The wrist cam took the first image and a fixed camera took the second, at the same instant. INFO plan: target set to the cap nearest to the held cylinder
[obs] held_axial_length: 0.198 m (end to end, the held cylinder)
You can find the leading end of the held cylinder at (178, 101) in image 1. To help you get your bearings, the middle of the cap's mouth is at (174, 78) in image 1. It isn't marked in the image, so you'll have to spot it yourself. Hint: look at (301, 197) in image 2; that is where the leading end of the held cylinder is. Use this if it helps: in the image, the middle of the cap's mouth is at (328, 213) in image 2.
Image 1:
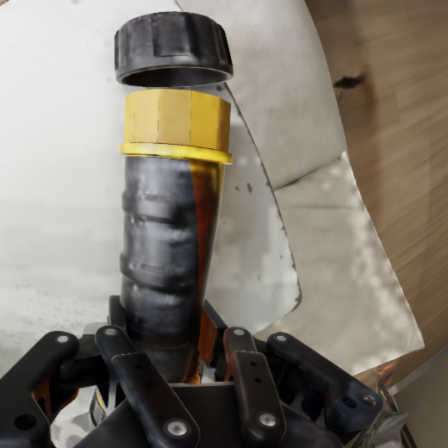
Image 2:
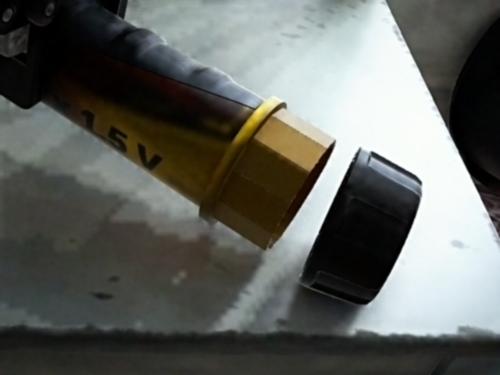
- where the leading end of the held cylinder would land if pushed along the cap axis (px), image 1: (176, 77)
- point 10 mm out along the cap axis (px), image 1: (176, 99)
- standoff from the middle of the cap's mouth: 11 mm

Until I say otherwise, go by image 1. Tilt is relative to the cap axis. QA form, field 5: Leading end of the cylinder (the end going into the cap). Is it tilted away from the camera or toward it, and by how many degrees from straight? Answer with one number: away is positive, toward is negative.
5°

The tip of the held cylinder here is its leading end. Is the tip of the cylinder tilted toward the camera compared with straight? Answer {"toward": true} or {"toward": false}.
{"toward": false}

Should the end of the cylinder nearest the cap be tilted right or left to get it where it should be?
left

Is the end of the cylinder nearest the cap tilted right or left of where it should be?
right
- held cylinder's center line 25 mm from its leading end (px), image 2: (241, 159)
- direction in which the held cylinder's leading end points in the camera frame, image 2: [0.84, 0.52, -0.15]
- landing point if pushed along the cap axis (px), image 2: (330, 209)

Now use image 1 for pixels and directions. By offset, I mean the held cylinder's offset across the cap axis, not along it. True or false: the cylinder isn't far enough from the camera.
True

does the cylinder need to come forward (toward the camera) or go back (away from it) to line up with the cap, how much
back, 2 mm
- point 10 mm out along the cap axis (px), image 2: (302, 202)
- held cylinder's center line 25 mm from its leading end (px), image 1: (175, 155)

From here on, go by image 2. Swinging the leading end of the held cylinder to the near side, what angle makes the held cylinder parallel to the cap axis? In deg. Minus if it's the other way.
-3

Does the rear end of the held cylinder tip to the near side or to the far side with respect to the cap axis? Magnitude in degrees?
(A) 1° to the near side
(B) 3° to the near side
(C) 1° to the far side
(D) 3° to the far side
D
